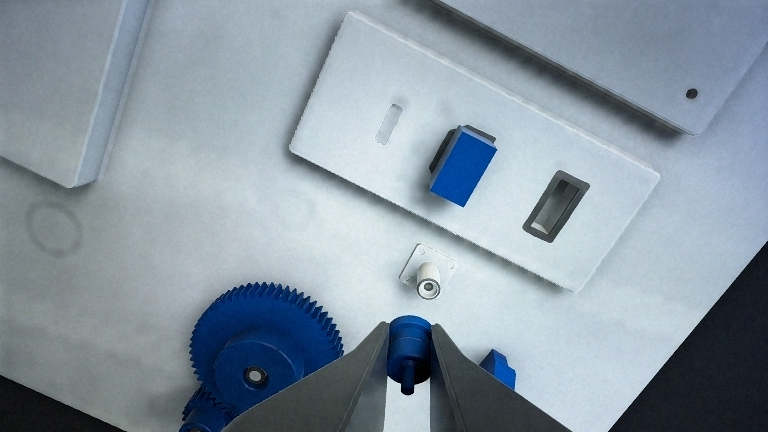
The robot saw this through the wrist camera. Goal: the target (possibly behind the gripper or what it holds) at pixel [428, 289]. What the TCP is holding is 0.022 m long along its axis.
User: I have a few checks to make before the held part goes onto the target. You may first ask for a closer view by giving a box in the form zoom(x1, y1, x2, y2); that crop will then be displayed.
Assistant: zoom(320, 250, 490, 420)
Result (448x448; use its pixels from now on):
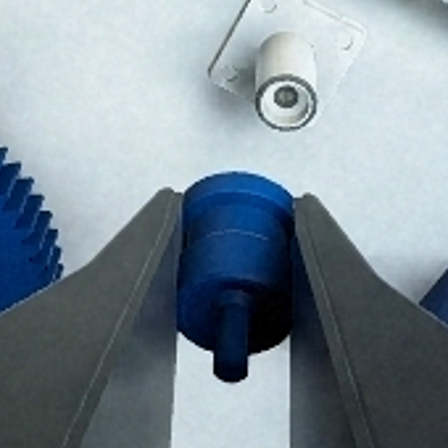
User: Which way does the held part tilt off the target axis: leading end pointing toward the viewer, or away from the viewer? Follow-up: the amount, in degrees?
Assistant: Toward, 14.9 degrees
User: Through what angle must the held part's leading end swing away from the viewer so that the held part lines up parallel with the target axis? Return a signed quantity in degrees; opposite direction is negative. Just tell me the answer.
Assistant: +14.9
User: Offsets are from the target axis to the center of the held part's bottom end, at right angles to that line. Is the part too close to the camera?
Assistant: No.
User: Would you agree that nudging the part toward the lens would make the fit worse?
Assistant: No
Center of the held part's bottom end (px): (238, 214)
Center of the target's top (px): (286, 104)
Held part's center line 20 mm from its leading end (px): (231, 356)
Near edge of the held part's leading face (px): (238, 168)
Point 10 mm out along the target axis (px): (286, 140)
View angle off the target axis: 26.5 degrees
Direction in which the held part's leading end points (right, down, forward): [0.08, -0.54, 0.84]
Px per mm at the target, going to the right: 7.5
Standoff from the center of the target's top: 23.9 mm
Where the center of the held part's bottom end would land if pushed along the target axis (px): (243, 120)
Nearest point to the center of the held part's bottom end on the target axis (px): (287, 196)
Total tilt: 14.9 degrees
